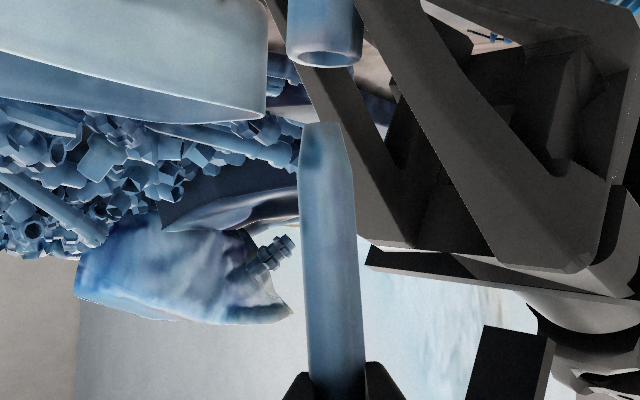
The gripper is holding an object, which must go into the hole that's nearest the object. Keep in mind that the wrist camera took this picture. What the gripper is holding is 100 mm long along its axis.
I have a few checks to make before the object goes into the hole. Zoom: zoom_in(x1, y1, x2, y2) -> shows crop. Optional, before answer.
zoom_in(150, 0, 500, 350)
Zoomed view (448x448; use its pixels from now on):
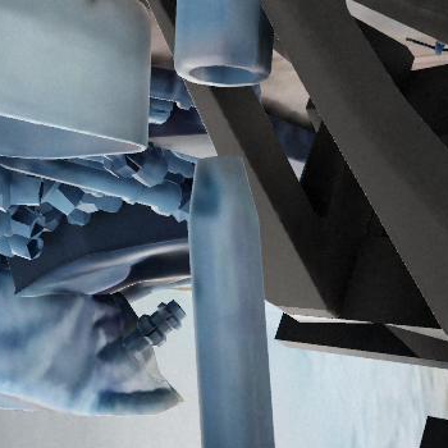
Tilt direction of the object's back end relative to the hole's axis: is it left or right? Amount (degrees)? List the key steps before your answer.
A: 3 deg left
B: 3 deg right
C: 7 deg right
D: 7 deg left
Leading end at (218, 159)
30 mm back along its center line: (232, 365)
If it were straight, that would be at (208, 366)
The difference has a component of 24.1 px right
At about 6.92 px/mm, that's 24.1 / 6.92 = 3.5 mm
Its back end leans asin(3.5 / 30) = 7° that way, so its leading end points left
So: C
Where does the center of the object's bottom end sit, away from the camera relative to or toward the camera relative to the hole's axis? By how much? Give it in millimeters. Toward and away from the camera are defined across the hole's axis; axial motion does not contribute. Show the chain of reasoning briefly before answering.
Leading end at (218, 159), hole at (222, 74)
Gap along the axis ≈ 14.5 mm
Pushed straight in, it lands at (223, 60)
Its miss has a component of 14.3 px toward the camera
Scale that way ≈ 1.83 px/mm
Offset = 14.3 / 1.83 = 7.8 mm
So: 7.8 mm toward
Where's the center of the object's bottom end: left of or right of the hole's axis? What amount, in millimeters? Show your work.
Leading end at (218, 159), hole at (222, 74)
Gap along the axis ≈ 14.5 mm
Pushed straight in, it lands at (223, 60)
Its miss has a component of 0.4 px right
Scale that way ≈ 6.62 px/mm
Offset = 0.4 / 6.62 = 0.1 mm
So: 0.1 mm right
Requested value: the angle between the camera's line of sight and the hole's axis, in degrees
75
